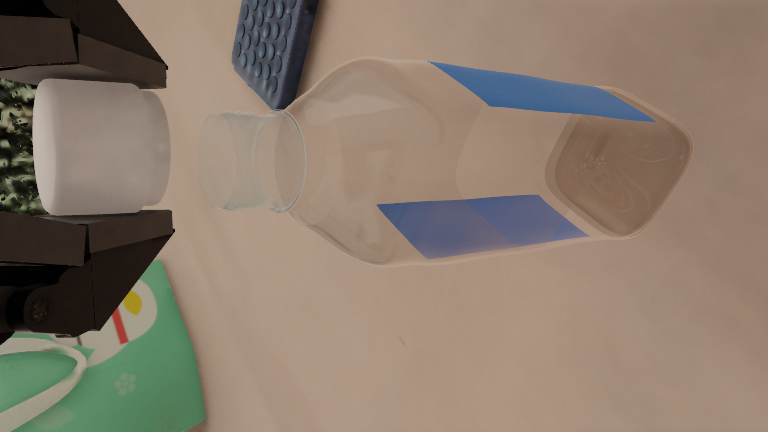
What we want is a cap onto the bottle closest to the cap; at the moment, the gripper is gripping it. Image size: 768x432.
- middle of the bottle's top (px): (222, 161)
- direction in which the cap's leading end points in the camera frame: [0.78, -0.06, 0.62]
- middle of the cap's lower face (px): (151, 148)
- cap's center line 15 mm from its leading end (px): (87, 148)
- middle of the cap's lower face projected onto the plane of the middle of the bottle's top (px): (212, 149)
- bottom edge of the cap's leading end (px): (153, 205)
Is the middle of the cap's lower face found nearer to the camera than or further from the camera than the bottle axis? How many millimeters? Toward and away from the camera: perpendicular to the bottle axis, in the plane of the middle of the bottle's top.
further, 6.7 mm
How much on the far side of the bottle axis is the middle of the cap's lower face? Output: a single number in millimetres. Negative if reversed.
6.7
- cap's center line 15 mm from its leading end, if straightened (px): (88, 148)
